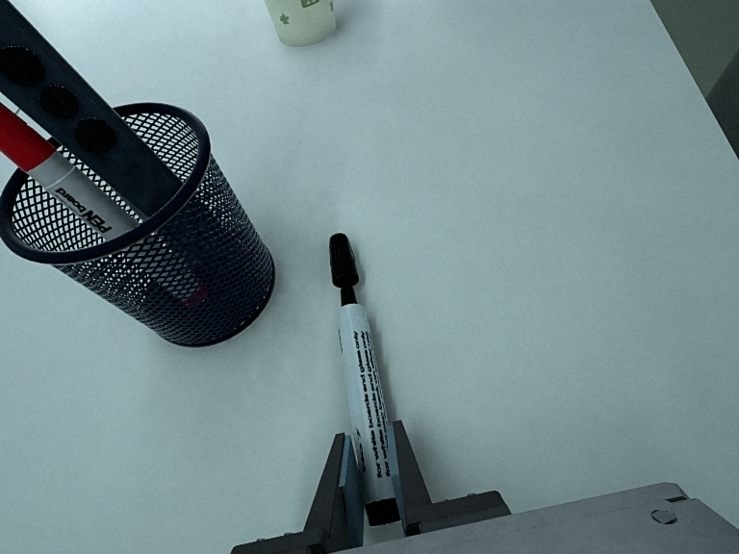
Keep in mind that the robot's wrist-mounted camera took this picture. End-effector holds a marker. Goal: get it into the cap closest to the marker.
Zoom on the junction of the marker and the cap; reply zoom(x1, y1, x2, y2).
zoom(300, 250, 400, 350)
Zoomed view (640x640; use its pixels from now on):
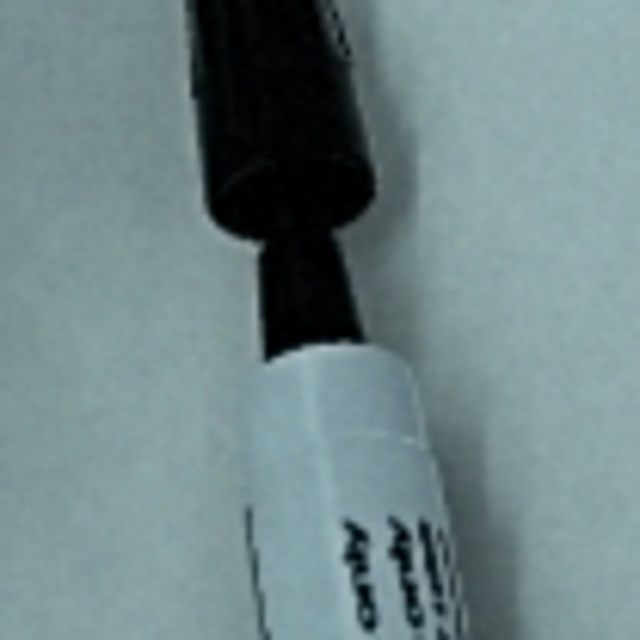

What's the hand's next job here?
It's lined up and straight, so slide it straight in.

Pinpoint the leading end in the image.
(290, 199)

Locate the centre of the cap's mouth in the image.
(293, 199)

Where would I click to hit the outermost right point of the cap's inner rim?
(367, 186)

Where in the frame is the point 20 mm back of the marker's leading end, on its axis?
(322, 391)

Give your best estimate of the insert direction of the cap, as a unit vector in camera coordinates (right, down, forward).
[-0.18, -0.83, 0.53]

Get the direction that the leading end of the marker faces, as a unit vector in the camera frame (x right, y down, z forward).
[-0.17, -0.82, 0.55]

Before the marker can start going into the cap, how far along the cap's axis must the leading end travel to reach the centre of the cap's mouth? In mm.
0.9 mm

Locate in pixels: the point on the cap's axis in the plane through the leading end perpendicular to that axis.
(295, 208)

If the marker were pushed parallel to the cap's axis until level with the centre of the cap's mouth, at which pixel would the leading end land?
(288, 191)

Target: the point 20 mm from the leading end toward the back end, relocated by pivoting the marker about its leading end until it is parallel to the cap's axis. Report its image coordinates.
(324, 394)
